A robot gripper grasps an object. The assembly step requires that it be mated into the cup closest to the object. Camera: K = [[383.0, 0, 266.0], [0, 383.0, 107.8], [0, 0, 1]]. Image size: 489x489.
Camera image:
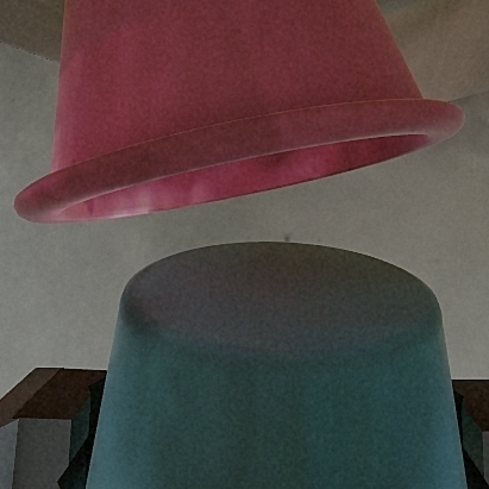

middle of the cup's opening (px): (253, 183)
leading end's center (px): (278, 276)
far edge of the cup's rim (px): (256, 192)
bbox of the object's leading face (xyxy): [121, 240, 440, 358]
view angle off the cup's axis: 85°
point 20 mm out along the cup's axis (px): (277, 304)
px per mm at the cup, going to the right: 5.7
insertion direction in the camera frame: [-0.20, -0.94, 0.26]
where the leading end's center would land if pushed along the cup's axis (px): (260, 185)
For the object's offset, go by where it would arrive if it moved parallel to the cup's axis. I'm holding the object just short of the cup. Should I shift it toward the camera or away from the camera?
I should shift it toward the camera.
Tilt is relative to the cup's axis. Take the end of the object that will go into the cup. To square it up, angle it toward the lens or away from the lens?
Away from the lens
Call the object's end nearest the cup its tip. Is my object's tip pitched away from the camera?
No.
